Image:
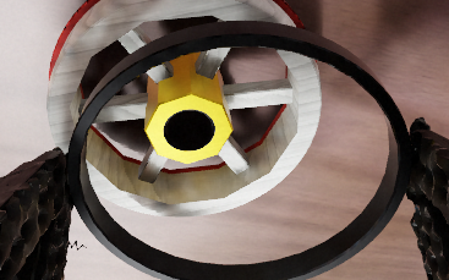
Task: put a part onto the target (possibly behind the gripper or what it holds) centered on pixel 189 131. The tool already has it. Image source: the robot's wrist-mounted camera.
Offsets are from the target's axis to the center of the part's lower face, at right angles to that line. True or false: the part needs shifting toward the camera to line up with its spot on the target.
True
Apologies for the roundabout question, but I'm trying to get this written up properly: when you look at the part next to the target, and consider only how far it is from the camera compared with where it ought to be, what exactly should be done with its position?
Move it closer to the camera
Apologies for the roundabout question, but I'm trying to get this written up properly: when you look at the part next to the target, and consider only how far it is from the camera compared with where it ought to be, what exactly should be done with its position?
Move it closer to the camera
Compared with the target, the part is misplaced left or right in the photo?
Right
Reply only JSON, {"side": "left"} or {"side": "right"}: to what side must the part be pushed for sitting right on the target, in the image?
{"side": "left"}
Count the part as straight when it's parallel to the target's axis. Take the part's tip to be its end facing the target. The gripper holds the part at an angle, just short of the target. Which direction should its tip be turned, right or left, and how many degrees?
Left, 5 degrees
